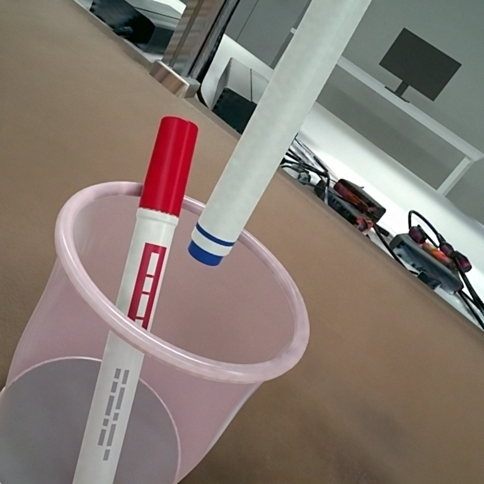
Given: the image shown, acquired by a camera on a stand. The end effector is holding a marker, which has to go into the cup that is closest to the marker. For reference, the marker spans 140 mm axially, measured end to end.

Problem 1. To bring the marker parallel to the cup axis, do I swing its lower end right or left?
Left
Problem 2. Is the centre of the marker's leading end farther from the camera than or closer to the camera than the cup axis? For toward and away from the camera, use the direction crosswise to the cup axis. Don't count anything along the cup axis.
Closer
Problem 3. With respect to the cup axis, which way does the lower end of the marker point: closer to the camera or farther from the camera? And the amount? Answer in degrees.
8° closer
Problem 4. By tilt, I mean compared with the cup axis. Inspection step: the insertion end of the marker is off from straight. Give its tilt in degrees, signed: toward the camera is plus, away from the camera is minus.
8°
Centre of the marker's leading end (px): [203, 256]
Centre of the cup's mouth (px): [197, 262]
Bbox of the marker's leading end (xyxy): [186, 246, 219, 266]
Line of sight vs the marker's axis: 68°
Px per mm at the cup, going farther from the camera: 1.6
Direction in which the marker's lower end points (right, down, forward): [-0.47, 0.83, 0.31]
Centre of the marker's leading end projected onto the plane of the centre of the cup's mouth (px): [197, 264]
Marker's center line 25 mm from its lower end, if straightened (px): [242, 194]
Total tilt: 8°
